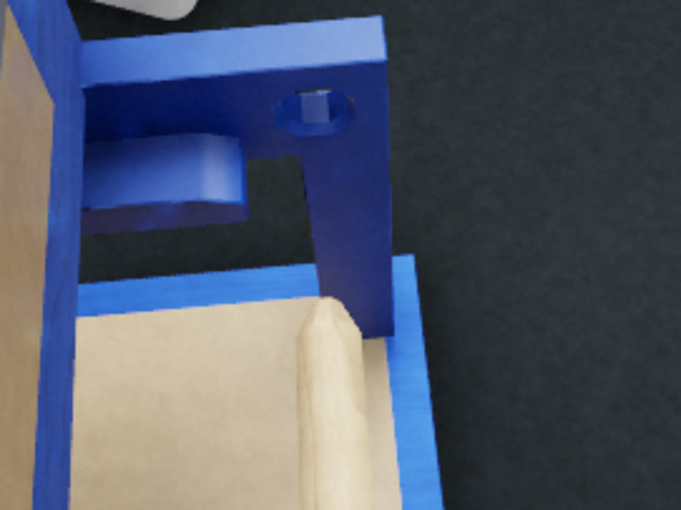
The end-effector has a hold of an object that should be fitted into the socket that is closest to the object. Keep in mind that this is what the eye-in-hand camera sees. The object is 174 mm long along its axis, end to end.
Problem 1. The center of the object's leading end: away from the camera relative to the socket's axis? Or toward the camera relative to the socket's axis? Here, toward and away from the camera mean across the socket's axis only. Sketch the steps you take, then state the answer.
Leading end at (326, 304), socket at (314, 112)
Gap along the axis ≈ 33.2 mm
Pushed straight in, it lands at (310, 88)
Its miss has a component of 24.1 px toward the camera
Scale that way ≈ 3.9 px/mm
Offset = 24.1 / 3.9 = 6.2 mm
So: toward
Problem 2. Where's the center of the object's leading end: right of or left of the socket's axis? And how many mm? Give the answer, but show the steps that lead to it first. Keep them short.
Leading end at (326, 304), socket at (314, 112)
Gap along the axis ≈ 33.2 mm
Pushed straight in, it lands at (310, 88)
Its miss has a component of 2.1 px left
Scale that way ≈ 7.02 px/mm
Offset = 2.1 / 7.02 = 0.3 mm
So: left, 0.3 mm
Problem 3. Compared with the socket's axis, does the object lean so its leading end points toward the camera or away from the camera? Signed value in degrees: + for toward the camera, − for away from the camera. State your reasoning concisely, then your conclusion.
If it were straight, the object would be seen about 66° from end-on
It's seen about 51° from end-on
Its tail end leans 66 - 51 = 15° toward the camera, so its leading end points away from the camera
So: -15
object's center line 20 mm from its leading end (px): (334, 440)
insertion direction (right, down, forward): [-0.08, -0.87, 0.49]
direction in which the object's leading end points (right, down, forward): [-0.06, -0.71, 0.70]
